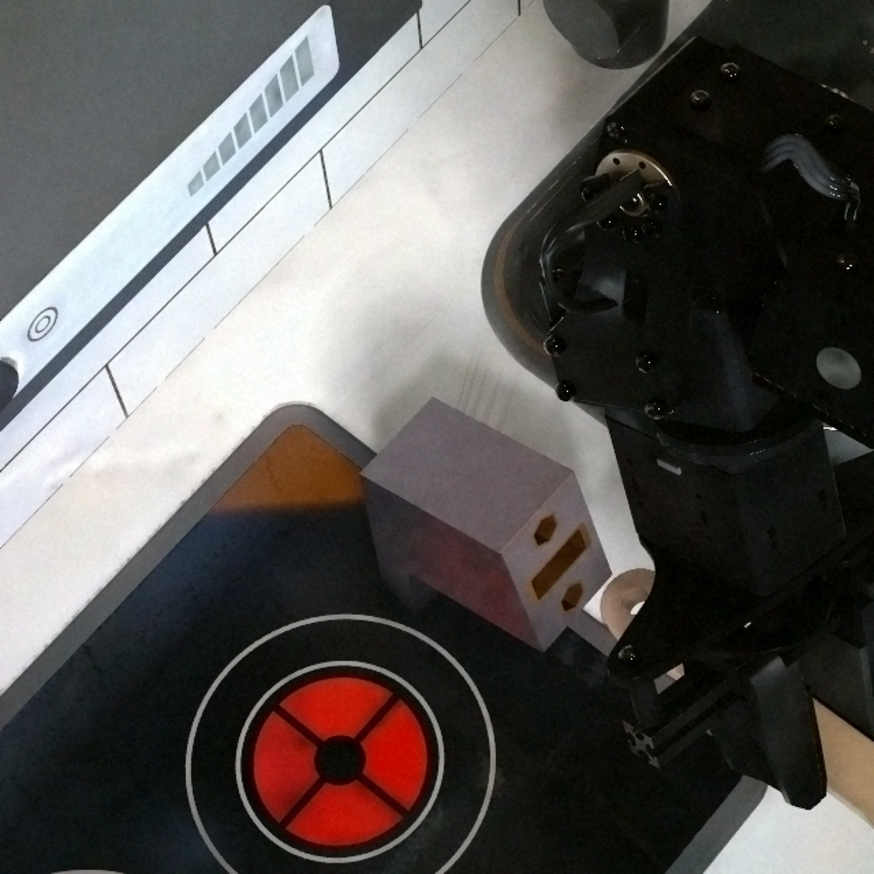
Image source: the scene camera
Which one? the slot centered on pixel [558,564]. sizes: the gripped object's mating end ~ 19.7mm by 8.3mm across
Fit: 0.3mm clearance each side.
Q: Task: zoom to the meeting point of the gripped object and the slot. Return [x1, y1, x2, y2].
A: [490, 490, 660, 660]
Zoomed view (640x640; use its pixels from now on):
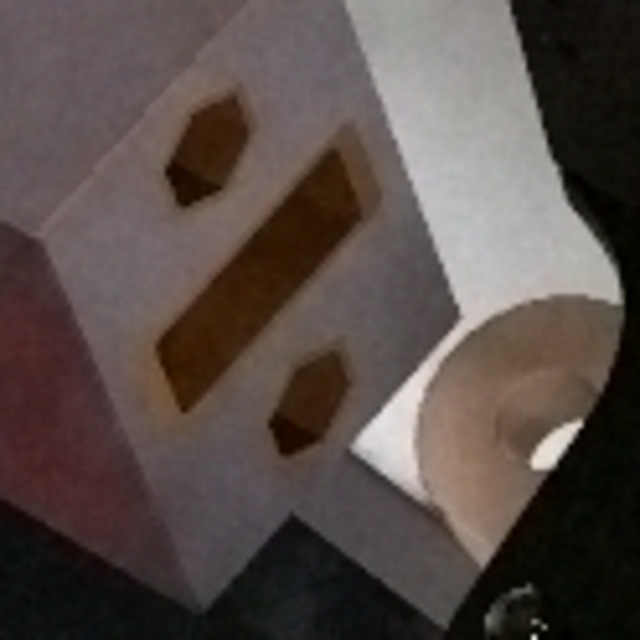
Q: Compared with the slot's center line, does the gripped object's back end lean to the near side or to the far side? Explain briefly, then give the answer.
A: Leading end at x=468, y=371
10 mm back along its center line: x=566, y=445
If it were straight, that would be at x=577, y=432
The difference has a component of 2.8 px to the near side
At about 7.1 px/mm, that's 2.8 / 7.1 = 0.4 mm
Its back end leans asin(0.4 / 10) = 2° that way, so its leading end points to the far side
Answer: Near side
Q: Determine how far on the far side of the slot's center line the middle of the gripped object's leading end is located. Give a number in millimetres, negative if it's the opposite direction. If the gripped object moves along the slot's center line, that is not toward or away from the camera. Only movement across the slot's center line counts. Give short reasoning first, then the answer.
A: Leading end at x=468, y=371, slot at x=259, y=280
Gap along the axis ≈ 14.1 mm
Pushed straight in, it lands at x=318, y=287
Its miss has a component of 54.7 px to the far side
Scale that way ≈ 7.4 px/mm
Offset = 54.7 / 7.4 = 7.4 mm
Answer: 7.4
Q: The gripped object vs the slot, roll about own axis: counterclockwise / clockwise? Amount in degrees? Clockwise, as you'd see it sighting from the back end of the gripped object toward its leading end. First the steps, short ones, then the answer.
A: Across its leading end, its midline runs from x=418, y=426 to x=519, y=317
Matched to the slot, that would run from x=415, y=420 to x=521, y=322
So it's rolled about 8° counterclockwise
Answer: Counterclockwise, 8 deg
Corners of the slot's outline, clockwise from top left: x=335, y=142, x=363, y=216, x=183, y=418, x=153, y=346
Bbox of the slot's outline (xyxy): [153, 142, 363, 418]
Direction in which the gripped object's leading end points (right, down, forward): [-0.63, -0.47, 0.62]
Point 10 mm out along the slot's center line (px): x=366, y=340
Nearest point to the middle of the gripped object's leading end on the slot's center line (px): x=410, y=365
